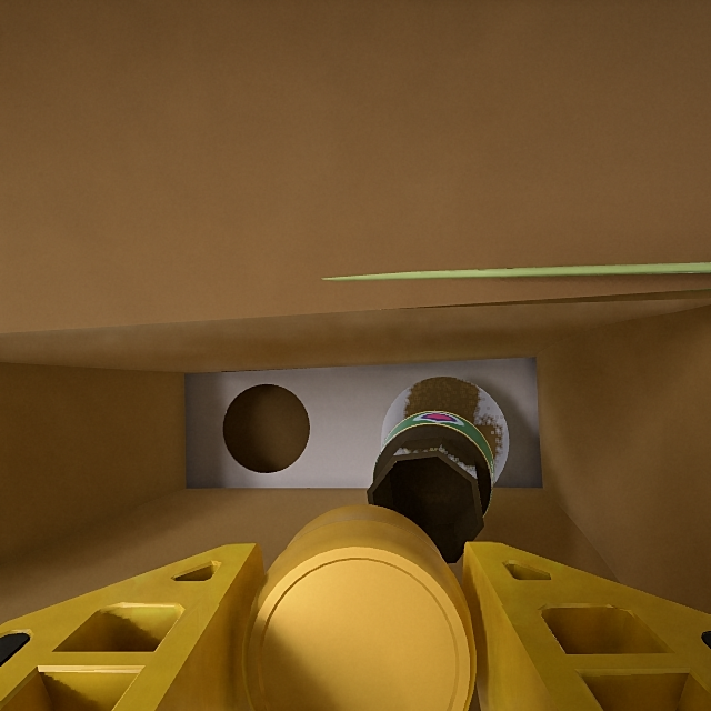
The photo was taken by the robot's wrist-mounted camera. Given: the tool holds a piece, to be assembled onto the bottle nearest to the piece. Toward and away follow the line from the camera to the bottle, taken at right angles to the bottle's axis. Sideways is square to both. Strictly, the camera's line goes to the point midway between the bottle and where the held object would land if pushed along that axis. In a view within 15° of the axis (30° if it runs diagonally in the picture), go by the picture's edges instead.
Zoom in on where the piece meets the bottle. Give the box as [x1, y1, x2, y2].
[160, 321, 550, 711]
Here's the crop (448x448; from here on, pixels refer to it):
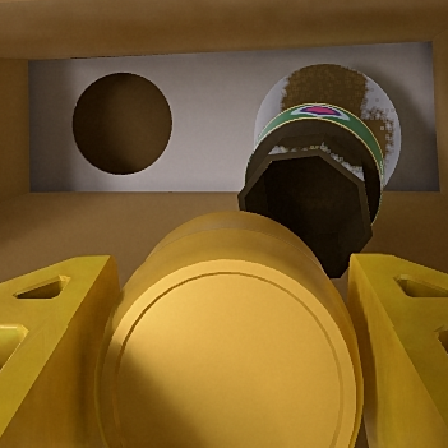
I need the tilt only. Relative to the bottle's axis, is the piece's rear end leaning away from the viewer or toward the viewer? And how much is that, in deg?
10 deg toward
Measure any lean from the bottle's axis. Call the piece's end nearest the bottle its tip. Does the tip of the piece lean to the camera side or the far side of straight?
It leans to the far side, by 10°.
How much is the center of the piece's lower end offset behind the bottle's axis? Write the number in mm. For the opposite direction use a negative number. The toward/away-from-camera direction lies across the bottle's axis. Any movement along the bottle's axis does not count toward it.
+13.9
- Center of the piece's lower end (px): [232, 312]
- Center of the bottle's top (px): [303, 215]
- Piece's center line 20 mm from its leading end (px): [229, 352]
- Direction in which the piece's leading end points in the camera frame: [0.03, 0.16, 0.99]
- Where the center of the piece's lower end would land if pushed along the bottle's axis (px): [254, 265]
